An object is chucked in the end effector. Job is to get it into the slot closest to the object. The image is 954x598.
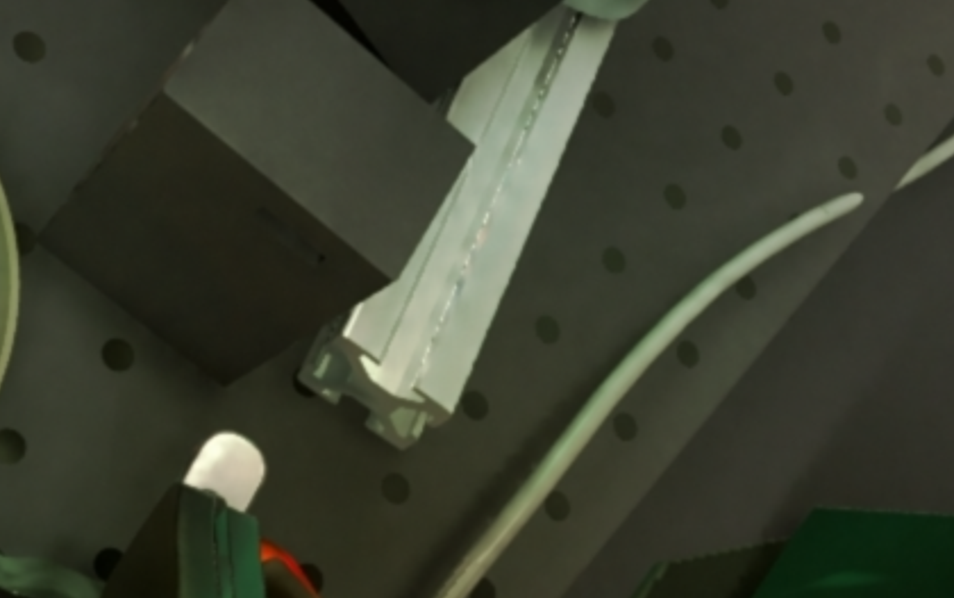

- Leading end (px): [245, 438]
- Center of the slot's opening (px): [287, 237]
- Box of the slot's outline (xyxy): [249, 205, 326, 268]
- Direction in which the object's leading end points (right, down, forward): [0.47, -0.83, 0.30]
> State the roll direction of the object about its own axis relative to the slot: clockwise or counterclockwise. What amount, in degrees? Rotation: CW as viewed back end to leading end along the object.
5° counterclockwise
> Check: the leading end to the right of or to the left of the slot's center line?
Right
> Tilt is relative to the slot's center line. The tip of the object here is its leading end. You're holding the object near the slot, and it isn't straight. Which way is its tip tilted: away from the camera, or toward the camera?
toward
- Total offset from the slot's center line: 9.8 mm
